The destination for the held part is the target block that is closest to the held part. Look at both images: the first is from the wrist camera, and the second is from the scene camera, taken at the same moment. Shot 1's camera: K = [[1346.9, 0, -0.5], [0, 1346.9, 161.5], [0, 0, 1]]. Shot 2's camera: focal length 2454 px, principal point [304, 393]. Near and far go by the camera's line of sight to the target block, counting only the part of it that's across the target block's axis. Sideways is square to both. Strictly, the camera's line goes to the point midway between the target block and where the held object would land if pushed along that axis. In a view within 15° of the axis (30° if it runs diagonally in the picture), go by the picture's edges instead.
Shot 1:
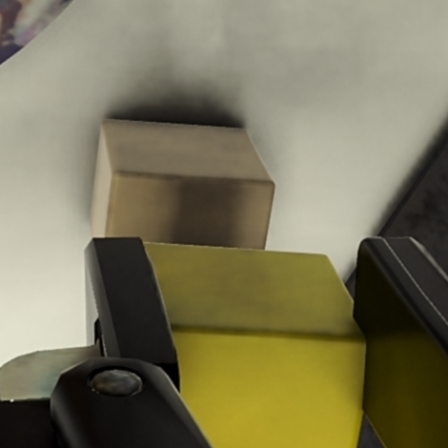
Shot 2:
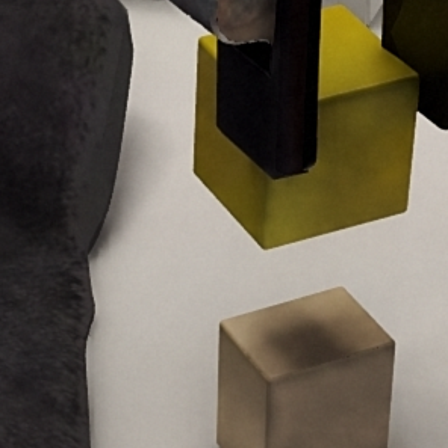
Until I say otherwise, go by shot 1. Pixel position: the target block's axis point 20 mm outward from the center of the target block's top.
[207, 291]
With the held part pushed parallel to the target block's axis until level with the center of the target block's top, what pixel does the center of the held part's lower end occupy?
[182, 261]
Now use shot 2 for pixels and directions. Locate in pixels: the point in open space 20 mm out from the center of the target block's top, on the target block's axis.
[308, 240]
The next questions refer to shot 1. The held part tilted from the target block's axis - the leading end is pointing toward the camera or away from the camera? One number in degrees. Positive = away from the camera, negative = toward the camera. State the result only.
+1
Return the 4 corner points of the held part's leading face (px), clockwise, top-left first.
[122, 238], [328, 252], [298, 432], [101, 421]
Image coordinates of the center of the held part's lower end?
[212, 338]
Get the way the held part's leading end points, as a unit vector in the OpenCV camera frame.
[-0.02, -0.31, 0.95]
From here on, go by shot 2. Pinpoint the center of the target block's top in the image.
[307, 330]
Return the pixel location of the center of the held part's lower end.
[299, 193]
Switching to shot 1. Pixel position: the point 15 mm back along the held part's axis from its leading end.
[231, 386]
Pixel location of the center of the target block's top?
[186, 239]
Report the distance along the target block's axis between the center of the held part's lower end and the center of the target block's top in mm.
27.8 mm
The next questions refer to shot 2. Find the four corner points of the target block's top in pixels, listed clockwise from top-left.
[215, 319], [342, 282], [399, 341], [269, 379]
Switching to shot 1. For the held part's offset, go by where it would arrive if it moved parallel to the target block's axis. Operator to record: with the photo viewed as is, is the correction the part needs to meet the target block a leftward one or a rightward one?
Rightward
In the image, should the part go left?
No
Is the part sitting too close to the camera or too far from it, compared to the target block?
Too far
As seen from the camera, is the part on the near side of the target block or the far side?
far
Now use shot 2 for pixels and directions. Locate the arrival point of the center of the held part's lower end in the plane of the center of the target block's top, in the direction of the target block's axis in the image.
[297, 319]
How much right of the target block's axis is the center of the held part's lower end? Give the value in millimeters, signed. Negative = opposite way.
-1.7
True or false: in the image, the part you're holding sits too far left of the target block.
True
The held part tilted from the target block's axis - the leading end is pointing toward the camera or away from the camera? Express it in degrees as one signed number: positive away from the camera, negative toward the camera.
+1
